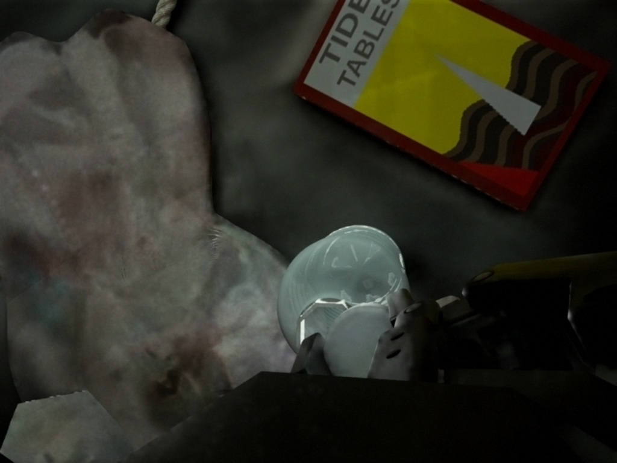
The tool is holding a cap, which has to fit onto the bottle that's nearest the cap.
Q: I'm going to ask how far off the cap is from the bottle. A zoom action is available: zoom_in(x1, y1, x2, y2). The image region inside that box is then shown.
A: zoom_in(250, 190, 490, 430)
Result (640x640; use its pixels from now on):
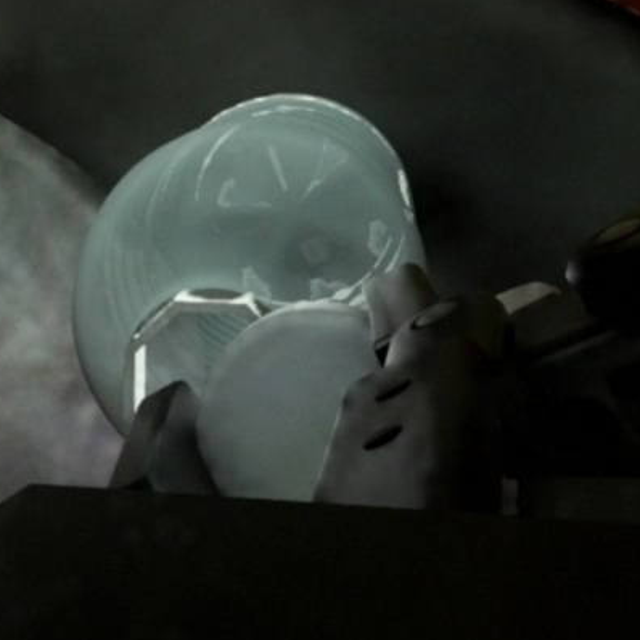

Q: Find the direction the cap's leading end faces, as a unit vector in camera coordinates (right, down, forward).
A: [0.20, 0.05, 0.98]

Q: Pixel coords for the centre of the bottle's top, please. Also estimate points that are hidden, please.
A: (209, 387)

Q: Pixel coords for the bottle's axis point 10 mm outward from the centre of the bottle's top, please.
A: (201, 407)

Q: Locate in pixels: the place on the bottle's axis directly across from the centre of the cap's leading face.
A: (206, 395)

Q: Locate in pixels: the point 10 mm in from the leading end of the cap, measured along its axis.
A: (315, 430)

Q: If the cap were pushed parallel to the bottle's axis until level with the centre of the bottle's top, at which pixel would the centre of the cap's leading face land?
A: (323, 408)

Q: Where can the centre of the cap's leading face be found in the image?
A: (322, 416)

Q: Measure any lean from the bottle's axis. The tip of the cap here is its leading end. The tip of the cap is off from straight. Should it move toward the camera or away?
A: toward

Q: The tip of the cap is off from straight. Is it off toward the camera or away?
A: away

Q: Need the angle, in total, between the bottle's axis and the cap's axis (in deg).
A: 7
